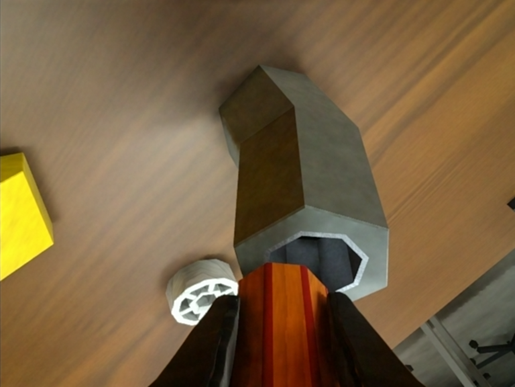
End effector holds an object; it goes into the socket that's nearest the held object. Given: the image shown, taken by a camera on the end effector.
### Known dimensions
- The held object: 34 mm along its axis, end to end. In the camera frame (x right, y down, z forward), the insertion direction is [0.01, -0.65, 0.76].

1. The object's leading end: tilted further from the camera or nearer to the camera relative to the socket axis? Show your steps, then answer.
Leading end at (280, 298)
20 mm back along its center line: (282, 366)
If it were straight, that would be at (283, 379)
The difference has a component of 10.8 px nearer to the camera
At about 2.44 px/mm, that's 10.8 / 2.44 = 4.4 mm
Its rear end leans asin(4.4 / 20) = 13° that way, so its leading end points further from the camera
Final answer: Further
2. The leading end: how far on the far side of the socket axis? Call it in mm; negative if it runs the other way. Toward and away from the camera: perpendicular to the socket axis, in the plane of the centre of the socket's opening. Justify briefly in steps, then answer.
Leading end at (280, 298), socket at (313, 268)
Gap along the axis ≈ 7.4 mm
Pushed straight in, it lands at (279, 274)
Its miss has a component of 3.9 px further from the camera
Scale that way ≈ 2.56 px/mm
Offset = 3.9 / 2.56 = 1.5 mm
Final answer: 1.5
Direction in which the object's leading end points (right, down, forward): [0.02, -0.47, 0.88]
